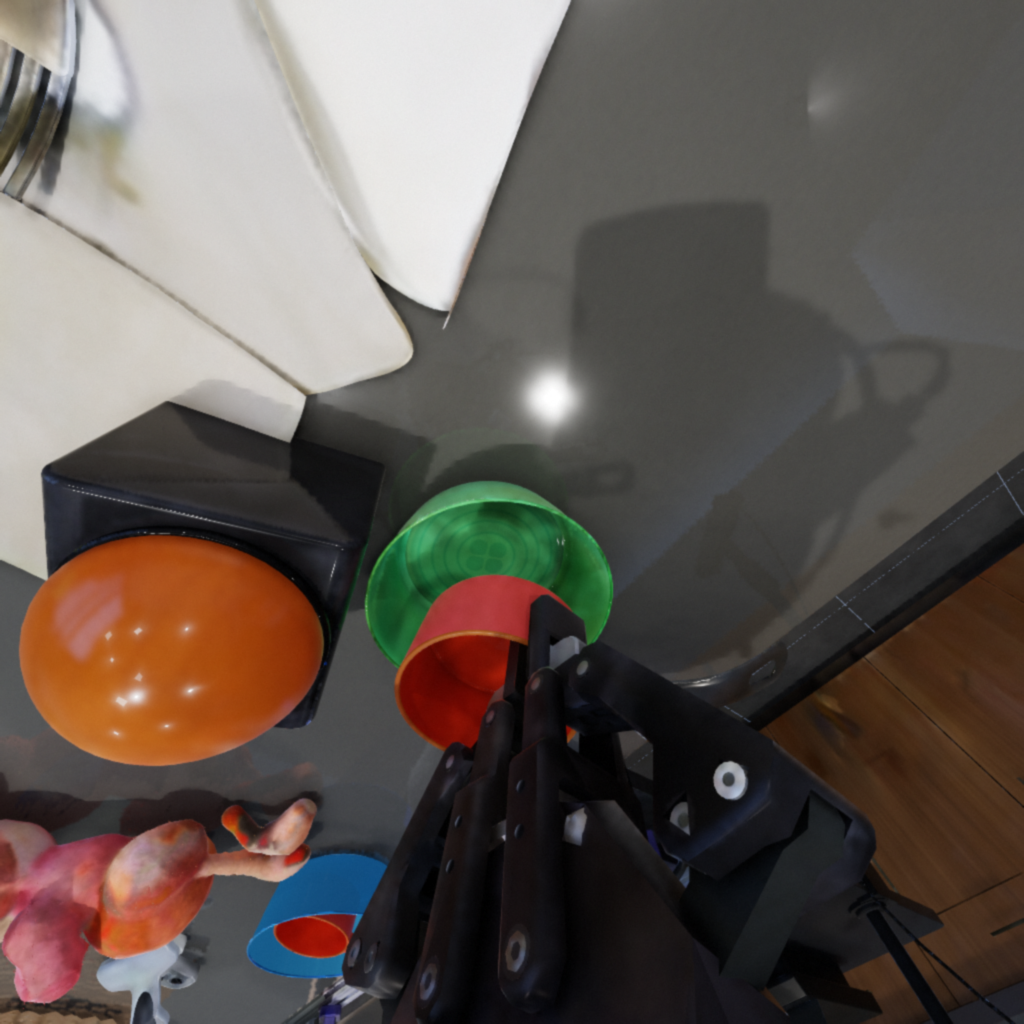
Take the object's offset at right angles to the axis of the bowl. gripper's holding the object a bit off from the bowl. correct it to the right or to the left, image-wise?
to the left
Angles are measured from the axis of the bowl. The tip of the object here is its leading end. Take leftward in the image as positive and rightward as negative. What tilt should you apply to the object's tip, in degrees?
15°
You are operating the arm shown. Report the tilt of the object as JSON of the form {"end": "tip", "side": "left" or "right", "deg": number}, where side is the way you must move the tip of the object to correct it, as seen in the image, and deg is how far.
{"end": "tip", "side": "left", "deg": 15}
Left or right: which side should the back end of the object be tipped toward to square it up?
Right
